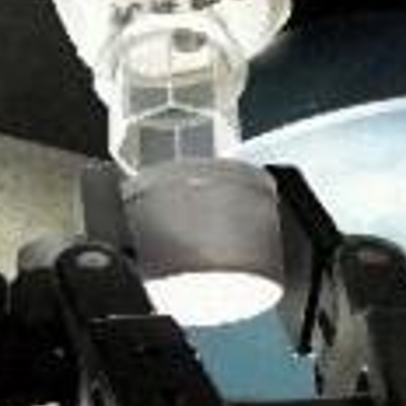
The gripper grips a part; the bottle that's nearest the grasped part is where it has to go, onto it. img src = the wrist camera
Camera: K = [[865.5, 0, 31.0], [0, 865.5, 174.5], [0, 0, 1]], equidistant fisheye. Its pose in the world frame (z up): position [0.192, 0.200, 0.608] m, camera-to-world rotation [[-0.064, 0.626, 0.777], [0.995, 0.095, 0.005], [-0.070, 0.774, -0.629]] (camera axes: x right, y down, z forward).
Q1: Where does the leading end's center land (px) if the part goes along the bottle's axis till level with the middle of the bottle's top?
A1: (191, 147)
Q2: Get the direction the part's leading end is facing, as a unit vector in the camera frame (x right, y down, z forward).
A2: [0.01, -0.90, 0.43]
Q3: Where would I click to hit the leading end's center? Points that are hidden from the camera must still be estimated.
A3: (194, 193)
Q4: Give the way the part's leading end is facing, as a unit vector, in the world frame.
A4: [-0.23, -0.07, -0.97]
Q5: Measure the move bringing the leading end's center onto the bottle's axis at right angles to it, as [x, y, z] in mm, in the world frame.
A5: [0.7, -3.2, 0.0]
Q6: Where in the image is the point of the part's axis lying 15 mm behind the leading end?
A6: (199, 266)
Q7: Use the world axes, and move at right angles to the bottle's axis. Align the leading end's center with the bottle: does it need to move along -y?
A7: yes
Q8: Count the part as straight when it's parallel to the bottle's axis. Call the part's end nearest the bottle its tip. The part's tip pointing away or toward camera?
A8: toward
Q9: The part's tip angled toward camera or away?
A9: toward
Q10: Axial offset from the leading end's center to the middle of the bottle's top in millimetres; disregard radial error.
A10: 11.5 mm
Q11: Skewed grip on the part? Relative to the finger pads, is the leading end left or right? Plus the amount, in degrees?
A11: 1 degree right
